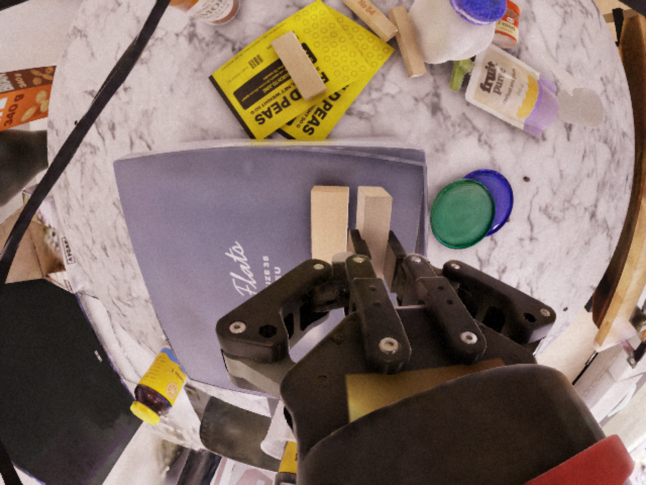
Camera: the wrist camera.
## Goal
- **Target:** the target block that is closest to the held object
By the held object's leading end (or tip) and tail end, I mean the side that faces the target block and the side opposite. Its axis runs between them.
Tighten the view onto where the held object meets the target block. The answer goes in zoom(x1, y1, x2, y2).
zoom(280, 140, 470, 330)
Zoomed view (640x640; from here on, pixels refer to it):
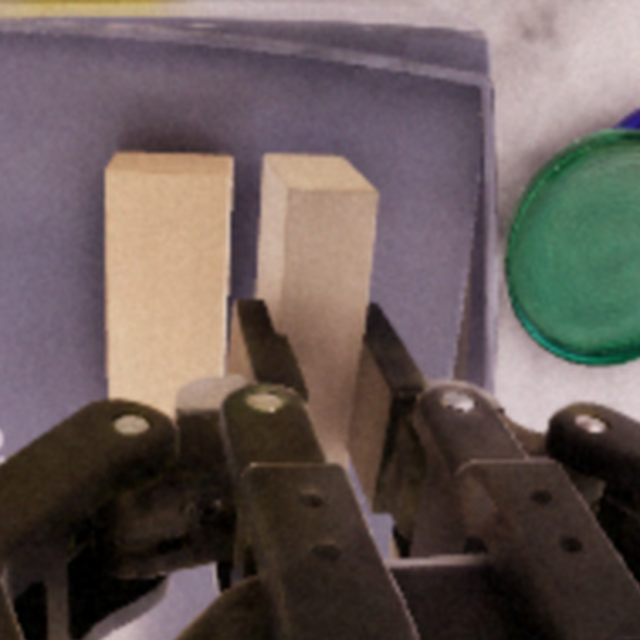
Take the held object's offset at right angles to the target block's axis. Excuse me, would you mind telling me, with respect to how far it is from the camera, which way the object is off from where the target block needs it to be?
Too near the camera
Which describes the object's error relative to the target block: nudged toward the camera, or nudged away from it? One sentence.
It's nudged toward the camera.
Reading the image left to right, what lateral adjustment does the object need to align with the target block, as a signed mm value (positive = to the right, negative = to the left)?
-25 mm
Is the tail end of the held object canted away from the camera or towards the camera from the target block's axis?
towards
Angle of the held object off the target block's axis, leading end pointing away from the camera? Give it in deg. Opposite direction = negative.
4
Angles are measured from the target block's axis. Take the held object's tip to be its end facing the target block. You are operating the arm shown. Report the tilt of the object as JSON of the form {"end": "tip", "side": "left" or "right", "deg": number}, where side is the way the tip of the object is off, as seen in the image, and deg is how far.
{"end": "tip", "side": "left", "deg": 8}
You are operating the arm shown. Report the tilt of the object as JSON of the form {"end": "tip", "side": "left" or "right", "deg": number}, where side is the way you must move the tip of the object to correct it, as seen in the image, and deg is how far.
{"end": "tip", "side": "right", "deg": 8}
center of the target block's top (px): (165, 343)
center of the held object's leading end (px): (289, 349)
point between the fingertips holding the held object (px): (299, 351)
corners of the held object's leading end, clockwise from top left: (263, 153), (343, 155), (309, 514), (240, 515)
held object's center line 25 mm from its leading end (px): (314, 408)
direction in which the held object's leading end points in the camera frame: [-0.03, -0.39, 0.92]
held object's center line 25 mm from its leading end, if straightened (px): (293, 415)
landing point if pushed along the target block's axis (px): (287, 310)
